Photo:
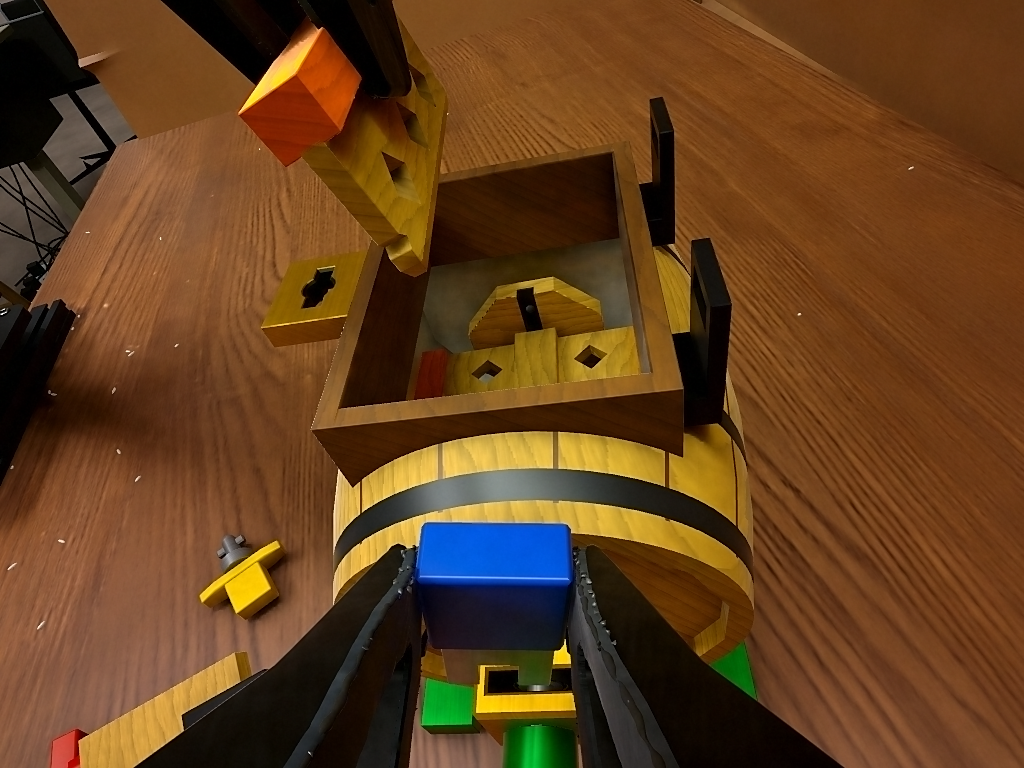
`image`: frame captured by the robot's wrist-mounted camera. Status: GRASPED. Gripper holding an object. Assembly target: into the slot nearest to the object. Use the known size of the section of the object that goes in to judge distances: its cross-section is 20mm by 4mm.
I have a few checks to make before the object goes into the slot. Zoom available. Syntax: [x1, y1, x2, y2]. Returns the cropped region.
[290, 418, 640, 768]
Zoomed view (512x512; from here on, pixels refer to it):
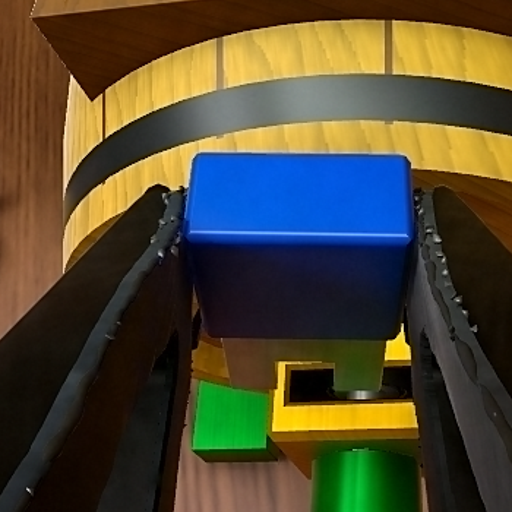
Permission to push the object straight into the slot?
No. Swing the object's top 11.7 deg left and 2.2 deg down in the image, pivoting on its leading end. Move the object 2.3 mm right and 6.8 mm up in the image. Then guide it straight in.
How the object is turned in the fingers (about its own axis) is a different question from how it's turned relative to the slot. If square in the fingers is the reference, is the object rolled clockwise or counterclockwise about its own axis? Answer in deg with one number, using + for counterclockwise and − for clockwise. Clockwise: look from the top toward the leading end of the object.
-1.0
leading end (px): (306, 382)
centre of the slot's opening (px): (352, 382)
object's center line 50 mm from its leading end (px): (300, 197)
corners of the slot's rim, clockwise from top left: (288, 367), (417, 362), (419, 398), (286, 403)
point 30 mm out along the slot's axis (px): (313, 313)
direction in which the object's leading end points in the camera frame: [0.00, 0.71, 0.71]
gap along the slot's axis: 23.5 mm
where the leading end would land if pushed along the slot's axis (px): (338, 429)
